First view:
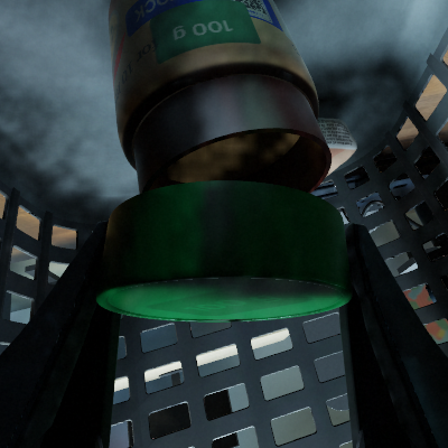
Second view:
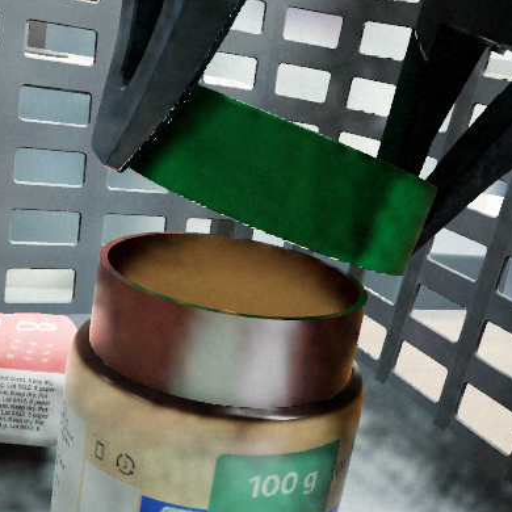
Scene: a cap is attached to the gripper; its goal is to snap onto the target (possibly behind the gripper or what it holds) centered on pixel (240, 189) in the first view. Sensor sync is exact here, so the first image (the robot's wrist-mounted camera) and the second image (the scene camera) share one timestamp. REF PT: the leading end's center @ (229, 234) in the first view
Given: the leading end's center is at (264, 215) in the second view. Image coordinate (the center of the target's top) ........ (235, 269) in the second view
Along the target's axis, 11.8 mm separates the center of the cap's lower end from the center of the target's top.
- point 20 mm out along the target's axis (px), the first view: (258, 250)
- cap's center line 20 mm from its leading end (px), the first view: (228, 304)
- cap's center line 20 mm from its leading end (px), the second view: (298, 132)
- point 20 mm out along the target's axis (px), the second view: (251, 181)
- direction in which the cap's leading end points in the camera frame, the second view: [-0.38, 0.92, 0.11]
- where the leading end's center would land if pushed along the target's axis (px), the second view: (255, 265)
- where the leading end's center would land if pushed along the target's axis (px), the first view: (220, 199)

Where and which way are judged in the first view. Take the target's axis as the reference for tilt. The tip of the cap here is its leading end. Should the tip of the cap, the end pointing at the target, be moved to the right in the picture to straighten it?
No

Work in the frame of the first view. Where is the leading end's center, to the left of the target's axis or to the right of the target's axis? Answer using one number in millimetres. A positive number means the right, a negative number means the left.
-6.8

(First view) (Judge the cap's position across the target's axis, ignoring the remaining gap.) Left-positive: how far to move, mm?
-6.8 mm

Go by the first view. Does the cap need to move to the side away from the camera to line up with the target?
No

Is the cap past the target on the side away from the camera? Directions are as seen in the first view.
Yes

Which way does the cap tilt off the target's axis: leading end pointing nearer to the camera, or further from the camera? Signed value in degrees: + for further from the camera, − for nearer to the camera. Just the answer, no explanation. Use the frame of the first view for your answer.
1

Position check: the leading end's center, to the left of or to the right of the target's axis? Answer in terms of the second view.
right

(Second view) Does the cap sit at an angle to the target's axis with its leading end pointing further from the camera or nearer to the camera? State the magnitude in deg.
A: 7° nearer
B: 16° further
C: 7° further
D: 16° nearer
A

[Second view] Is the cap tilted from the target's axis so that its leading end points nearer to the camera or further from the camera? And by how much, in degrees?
nearer, 7°
